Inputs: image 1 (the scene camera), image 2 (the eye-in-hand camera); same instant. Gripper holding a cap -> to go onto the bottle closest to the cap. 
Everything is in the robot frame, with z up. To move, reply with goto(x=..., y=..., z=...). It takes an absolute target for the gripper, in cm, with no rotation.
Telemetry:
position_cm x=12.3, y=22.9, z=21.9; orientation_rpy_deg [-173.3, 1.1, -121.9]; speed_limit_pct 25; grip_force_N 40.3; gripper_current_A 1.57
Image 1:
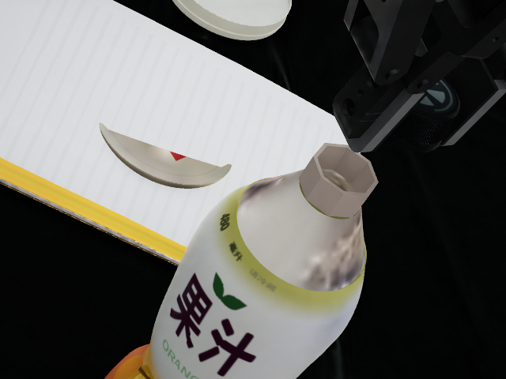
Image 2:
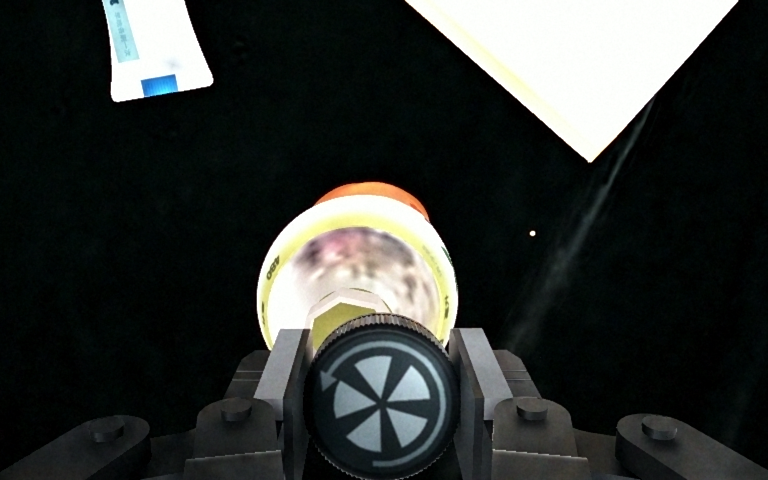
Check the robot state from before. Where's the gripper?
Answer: x=12.3, y=22.9, z=21.9

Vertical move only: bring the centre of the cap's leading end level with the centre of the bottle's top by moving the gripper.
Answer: goto(x=12.3, y=22.9, z=19.3)
